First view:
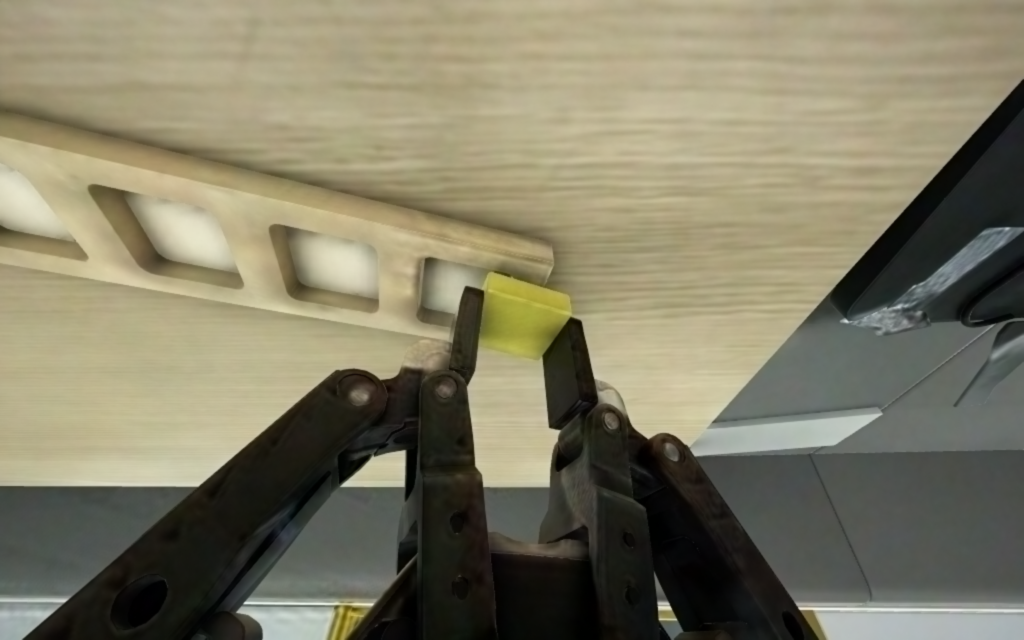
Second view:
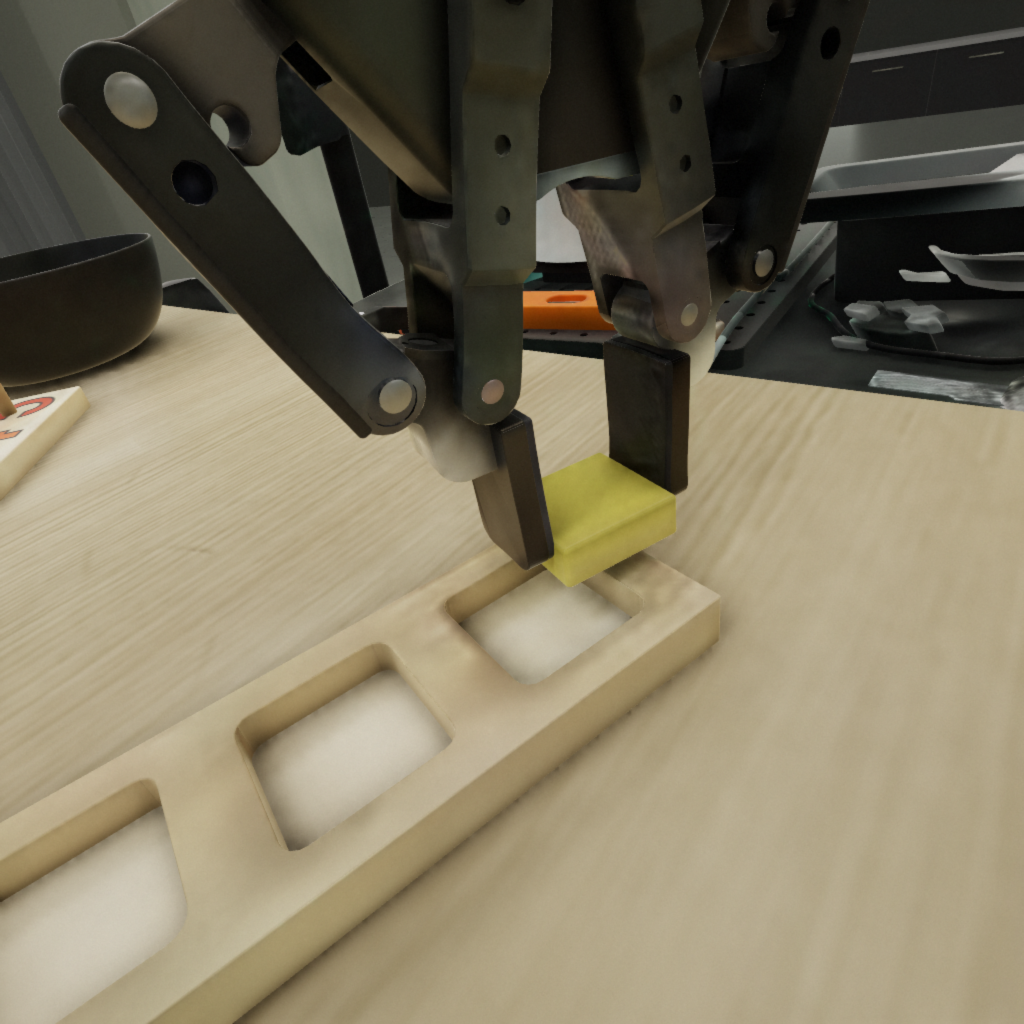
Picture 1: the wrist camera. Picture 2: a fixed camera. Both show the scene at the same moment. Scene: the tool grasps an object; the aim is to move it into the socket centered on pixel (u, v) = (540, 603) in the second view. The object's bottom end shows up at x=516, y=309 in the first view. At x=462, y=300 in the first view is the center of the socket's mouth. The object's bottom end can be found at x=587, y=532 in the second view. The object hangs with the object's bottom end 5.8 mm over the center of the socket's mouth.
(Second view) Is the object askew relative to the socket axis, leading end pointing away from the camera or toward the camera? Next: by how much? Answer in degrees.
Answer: 0.0°
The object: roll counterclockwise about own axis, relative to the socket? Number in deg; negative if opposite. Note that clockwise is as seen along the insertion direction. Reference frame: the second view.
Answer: -5.8
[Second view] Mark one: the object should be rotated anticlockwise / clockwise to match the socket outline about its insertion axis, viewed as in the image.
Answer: anticlockwise
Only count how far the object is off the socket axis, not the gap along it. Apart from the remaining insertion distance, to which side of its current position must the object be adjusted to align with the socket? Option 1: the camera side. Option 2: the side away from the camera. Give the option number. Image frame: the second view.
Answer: 1
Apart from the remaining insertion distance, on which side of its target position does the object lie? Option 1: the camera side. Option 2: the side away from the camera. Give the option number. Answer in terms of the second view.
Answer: 2
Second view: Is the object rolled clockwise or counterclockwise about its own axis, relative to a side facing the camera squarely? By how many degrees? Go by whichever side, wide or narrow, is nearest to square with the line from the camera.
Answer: 32.4° counterclockwise
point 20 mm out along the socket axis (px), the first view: x=456, y=337
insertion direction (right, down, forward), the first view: [0.01, -0.72, 0.70]
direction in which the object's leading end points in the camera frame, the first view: [0.01, -0.72, 0.70]
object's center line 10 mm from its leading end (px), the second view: x=584, y=498
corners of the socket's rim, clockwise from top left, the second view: x=436, y=603, x=551, y=536, x=652, y=602, x=526, y=691
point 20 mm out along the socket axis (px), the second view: x=528, y=534
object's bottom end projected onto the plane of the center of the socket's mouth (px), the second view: x=589, y=550
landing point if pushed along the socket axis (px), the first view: x=516, y=299
